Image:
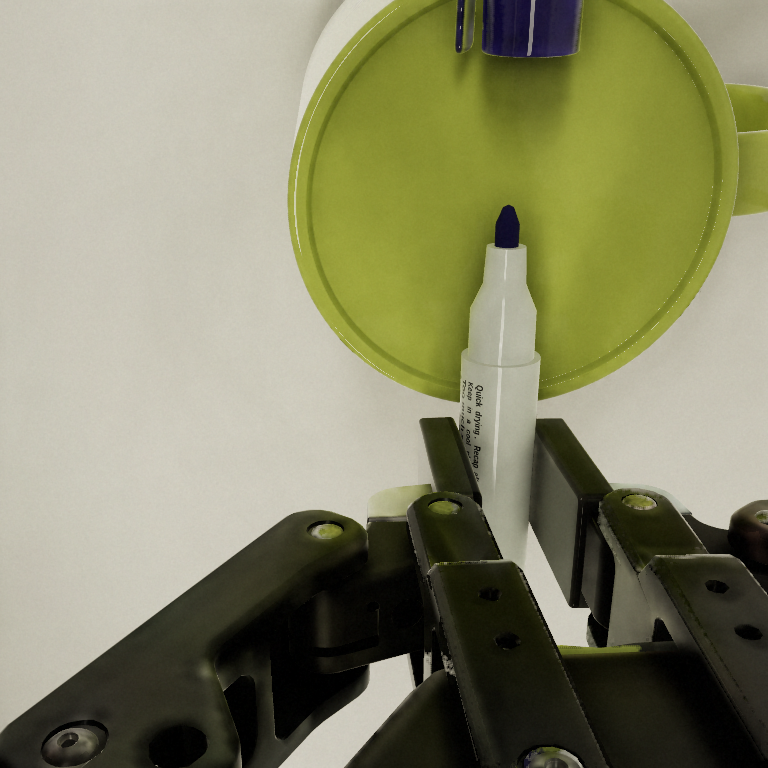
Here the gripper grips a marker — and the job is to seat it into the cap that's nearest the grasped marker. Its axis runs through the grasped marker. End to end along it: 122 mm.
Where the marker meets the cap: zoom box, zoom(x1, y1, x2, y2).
zoom(330, 0, 720, 390)
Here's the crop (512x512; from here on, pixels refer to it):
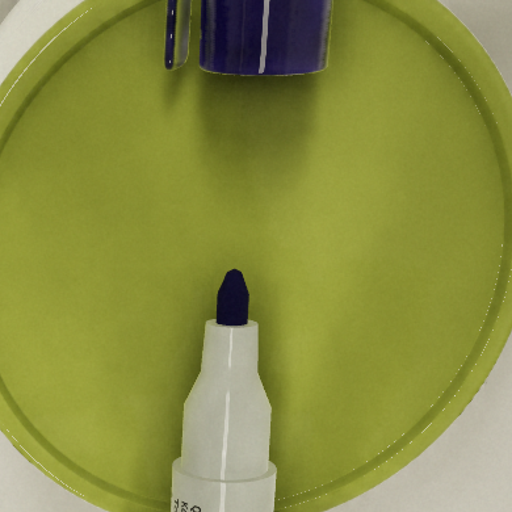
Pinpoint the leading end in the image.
[234, 268]
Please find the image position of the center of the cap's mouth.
[262, 68]
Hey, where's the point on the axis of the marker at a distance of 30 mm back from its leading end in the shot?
[223, 475]
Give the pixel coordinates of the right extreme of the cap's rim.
[317, 68]
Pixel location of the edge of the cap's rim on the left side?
[208, 68]
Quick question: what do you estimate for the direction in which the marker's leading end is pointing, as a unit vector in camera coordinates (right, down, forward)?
[0.00, -0.94, -0.34]
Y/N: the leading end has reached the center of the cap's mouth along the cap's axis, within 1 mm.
No
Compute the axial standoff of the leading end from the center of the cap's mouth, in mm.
26.1 mm
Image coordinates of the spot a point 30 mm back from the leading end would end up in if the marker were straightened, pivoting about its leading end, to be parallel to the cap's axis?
[223, 465]
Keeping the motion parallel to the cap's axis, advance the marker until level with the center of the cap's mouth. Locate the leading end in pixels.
[245, 64]
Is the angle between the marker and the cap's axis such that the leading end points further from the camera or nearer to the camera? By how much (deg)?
Further, 8.1°
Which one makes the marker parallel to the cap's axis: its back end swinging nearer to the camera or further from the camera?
Further
